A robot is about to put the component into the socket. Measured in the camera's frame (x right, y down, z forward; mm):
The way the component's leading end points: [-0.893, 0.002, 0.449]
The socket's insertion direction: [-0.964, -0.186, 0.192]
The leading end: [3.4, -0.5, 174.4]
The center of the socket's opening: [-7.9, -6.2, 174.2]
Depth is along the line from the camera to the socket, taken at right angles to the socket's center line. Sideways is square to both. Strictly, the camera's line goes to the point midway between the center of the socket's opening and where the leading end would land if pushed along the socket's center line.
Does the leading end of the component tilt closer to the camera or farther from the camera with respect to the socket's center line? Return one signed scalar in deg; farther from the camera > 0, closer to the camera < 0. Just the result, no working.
16
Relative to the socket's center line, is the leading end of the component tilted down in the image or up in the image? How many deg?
Down, 10 deg
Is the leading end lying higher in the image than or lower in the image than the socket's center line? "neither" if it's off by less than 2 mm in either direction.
Lower
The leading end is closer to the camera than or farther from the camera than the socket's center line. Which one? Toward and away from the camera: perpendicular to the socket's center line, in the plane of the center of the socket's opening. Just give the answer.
Farther
